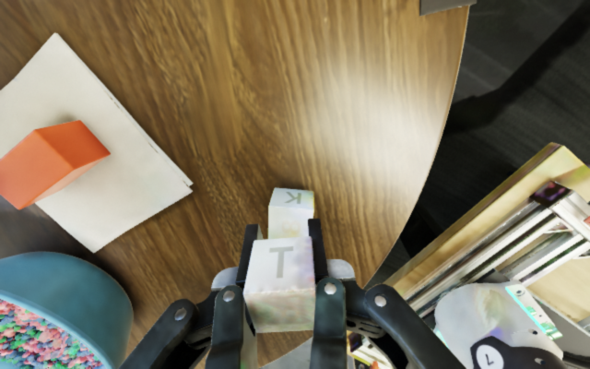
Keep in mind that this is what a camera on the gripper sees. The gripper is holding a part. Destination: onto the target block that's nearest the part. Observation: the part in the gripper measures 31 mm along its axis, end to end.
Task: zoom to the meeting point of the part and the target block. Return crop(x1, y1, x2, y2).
crop(190, 160, 390, 360)
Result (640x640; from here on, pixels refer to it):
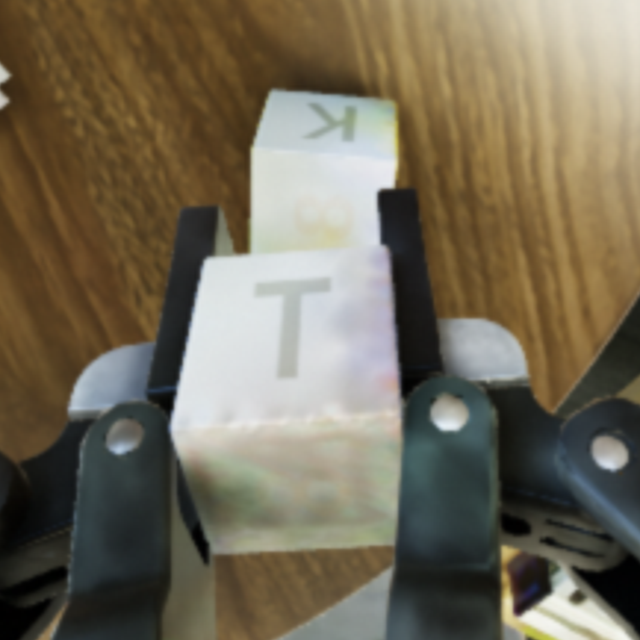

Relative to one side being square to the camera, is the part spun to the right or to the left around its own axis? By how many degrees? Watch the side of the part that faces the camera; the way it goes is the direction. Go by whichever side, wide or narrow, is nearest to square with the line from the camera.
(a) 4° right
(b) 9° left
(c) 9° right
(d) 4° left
b

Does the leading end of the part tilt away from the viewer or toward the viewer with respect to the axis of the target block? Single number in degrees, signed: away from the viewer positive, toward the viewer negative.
-6

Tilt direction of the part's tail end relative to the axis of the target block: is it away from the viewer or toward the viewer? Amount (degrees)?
6° away

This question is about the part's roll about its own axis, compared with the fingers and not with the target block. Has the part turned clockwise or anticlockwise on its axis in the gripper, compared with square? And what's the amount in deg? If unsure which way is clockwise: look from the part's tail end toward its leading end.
1° clockwise

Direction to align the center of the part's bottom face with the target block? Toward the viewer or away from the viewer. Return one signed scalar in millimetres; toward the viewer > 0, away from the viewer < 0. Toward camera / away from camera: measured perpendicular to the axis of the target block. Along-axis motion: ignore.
-3.9

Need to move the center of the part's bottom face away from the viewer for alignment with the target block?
Yes

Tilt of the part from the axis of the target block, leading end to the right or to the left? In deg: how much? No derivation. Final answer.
4° left

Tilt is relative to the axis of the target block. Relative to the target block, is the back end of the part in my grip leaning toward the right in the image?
Yes

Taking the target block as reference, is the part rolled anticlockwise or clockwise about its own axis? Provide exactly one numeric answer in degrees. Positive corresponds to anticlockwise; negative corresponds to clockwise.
9

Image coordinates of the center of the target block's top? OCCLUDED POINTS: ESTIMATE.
(320, 216)

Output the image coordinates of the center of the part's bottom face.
(306, 313)

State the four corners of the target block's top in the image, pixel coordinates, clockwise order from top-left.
(249, 148), (397, 161), (385, 278), (248, 266)

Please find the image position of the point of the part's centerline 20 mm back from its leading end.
(301, 420)

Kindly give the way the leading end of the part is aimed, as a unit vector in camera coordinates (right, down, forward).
[0.01, -0.52, 0.85]

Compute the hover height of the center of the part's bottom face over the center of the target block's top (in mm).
33.5

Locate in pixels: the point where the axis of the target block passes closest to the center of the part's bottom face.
(303, 331)

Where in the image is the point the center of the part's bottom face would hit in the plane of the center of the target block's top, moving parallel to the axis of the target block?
(322, 200)

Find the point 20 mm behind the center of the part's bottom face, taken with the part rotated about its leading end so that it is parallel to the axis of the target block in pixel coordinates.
(292, 409)
